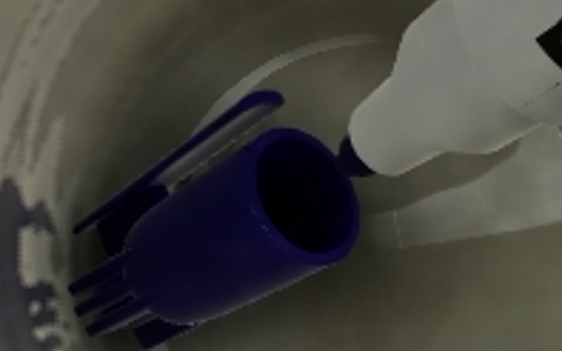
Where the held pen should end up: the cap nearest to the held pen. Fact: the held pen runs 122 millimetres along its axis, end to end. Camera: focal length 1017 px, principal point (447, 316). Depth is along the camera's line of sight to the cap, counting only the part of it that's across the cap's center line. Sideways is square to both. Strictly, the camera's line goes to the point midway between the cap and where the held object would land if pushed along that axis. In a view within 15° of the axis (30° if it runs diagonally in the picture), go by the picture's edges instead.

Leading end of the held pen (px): (341, 168)
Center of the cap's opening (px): (306, 195)
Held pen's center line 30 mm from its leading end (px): (547, 21)
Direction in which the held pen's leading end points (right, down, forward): [-0.59, 0.25, 0.77]
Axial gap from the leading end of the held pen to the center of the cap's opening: 10.7 mm
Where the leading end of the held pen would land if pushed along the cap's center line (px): (273, 206)

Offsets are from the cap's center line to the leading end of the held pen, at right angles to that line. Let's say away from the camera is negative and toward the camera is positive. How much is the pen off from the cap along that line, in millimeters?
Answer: +5.1 mm

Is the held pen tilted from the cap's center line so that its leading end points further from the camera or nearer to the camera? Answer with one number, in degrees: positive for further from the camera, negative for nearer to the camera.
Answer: +10

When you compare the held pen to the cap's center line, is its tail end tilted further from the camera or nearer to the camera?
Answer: Nearer
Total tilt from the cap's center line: 11 deg
